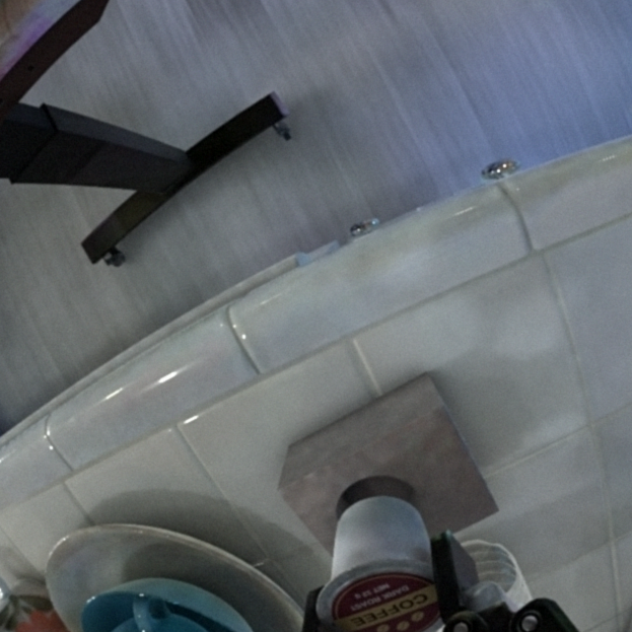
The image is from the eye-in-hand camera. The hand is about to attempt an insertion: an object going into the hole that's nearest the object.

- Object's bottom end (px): (379, 528)
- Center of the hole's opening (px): (379, 511)
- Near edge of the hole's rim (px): (375, 475)
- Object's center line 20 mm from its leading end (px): (383, 560)
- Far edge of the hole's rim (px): (382, 543)
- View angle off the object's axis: 41°
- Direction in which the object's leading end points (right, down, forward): [-0.04, -0.37, 0.93]
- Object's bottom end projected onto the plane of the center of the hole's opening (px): (377, 501)

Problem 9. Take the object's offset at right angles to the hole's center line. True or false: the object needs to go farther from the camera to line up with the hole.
True

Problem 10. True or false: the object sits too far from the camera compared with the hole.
False
